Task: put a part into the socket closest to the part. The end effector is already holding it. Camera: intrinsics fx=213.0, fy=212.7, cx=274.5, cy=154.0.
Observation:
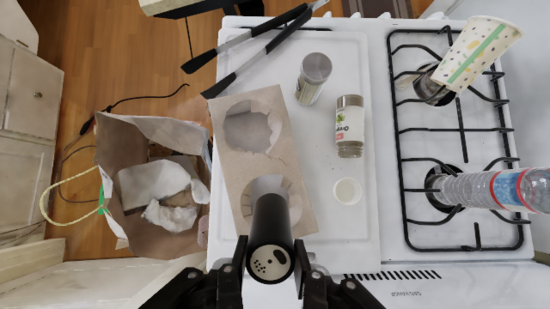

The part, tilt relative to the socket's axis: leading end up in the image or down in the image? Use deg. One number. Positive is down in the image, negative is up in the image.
-19
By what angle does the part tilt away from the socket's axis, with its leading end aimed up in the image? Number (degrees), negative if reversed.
19
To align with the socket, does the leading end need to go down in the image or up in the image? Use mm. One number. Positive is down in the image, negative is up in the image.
-3.5
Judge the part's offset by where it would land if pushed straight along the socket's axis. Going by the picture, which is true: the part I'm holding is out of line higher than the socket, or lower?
lower
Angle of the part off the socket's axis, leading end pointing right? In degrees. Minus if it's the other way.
1
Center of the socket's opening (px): (271,203)
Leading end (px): (271,209)
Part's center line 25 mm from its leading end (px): (271,219)
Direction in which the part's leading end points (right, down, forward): [-0.01, -0.18, 0.98]
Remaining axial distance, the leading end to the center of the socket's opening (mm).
Hard to tell from nearly end-on: about 20 to 50 mm. A side view would settle it.
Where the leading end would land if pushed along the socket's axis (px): (271,206)
